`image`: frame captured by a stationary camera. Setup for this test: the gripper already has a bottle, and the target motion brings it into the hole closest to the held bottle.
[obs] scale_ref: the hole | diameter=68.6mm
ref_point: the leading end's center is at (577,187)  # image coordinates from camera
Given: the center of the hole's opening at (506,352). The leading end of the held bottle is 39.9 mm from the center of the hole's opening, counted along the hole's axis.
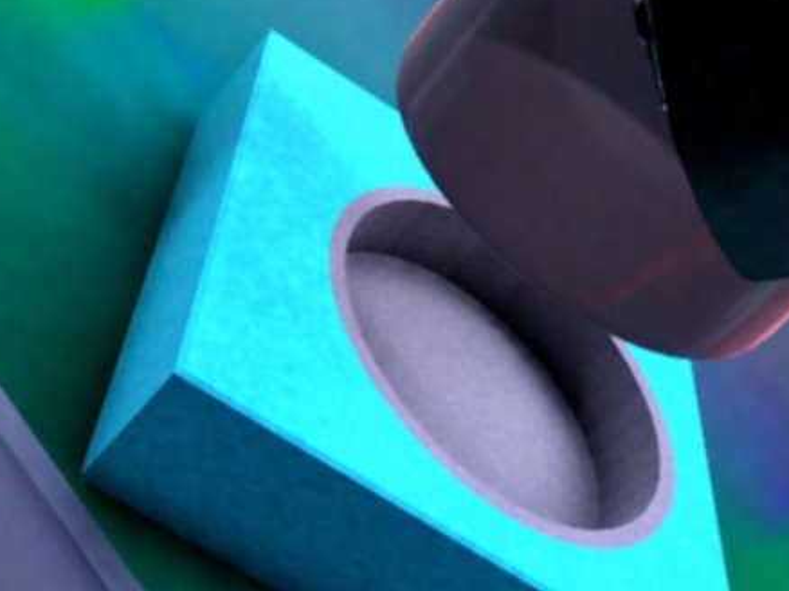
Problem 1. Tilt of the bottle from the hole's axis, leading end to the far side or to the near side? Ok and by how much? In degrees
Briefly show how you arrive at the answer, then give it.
Leading end at (577,187)
10 mm back along its center line: (619,141)
If it were straight, that would be at (622,144)
The difference has a component of 1.0 px to the near side
At about 2.6 px/mm, that's 1.0 / 2.6 = 0.4 mm
Its back end leans asin(0.4 / 10) = 2° that way, so its leading end points to the far side
Answer: 2 deg to the far side
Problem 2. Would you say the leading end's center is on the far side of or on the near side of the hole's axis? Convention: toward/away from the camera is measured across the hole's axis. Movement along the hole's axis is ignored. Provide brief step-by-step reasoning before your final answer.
Leading end at (577,187), hole at (506,352)
Gap along the axis ≈ 39.9 mm
Pushed straight in, it lands at (417,340)
Its miss has a component of 57.2 px to the near side
Scale that way ≈ 3.09 px/mm
Offset = 57.2 / 3.09 = 18.5 mm
Answer: near side
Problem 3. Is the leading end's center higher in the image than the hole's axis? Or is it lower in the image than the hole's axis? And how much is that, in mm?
11.4 mm higher
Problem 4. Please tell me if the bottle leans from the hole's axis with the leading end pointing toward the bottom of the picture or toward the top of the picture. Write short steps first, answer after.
Leading end at (577,187)
10 mm back along its center line: (619,141)
If it were straight, that would be at (622,144)
The difference has a component of 4.1 px toward the top of the picture
At about 6.95 px/mm, that's 4.1 / 6.95 = 0.6 mm
Its back end leans asin(0.6 / 10) = 3° that way, so its leading end points toward the bottom of the picture
Answer: down
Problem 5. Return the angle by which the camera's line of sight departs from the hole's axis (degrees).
59
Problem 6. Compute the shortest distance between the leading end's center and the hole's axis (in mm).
21.7
